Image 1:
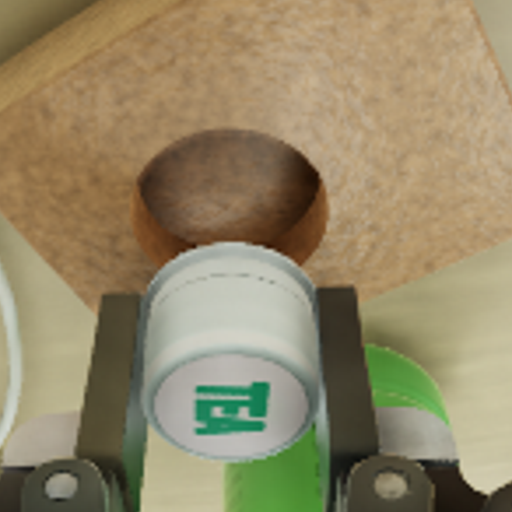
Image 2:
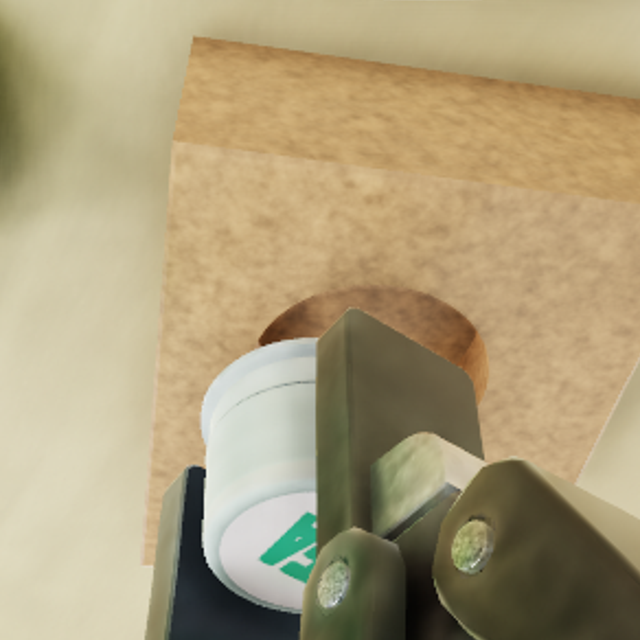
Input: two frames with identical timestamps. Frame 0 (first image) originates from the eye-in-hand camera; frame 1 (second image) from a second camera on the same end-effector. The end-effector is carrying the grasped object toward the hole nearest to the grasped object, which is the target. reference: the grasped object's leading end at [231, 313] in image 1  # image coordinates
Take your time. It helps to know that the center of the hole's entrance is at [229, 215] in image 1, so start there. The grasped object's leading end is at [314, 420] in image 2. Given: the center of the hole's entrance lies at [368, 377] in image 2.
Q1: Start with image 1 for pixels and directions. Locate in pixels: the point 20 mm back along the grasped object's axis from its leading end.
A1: [231, 393]
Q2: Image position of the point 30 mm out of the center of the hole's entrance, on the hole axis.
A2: [231, 322]
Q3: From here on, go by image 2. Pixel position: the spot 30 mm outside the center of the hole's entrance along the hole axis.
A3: [375, 527]
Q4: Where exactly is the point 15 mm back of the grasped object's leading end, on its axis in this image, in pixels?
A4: [315, 501]
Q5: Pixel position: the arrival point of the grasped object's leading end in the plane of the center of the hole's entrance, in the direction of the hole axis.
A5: [315, 346]
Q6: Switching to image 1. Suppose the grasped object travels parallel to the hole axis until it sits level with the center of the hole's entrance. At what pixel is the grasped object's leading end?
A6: [230, 259]
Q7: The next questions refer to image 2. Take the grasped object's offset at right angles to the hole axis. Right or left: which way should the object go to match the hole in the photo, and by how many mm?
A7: Right, 8.3 mm
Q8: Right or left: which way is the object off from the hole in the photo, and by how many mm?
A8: Left, 8.3 mm
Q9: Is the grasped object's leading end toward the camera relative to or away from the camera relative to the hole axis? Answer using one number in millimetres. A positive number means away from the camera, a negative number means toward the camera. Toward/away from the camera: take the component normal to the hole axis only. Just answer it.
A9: -7.0
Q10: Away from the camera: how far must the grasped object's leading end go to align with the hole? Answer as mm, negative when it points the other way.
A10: 7.0
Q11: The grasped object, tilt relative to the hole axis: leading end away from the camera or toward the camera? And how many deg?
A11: 0°
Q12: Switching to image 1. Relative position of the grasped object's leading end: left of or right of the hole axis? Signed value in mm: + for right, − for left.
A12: 0.0
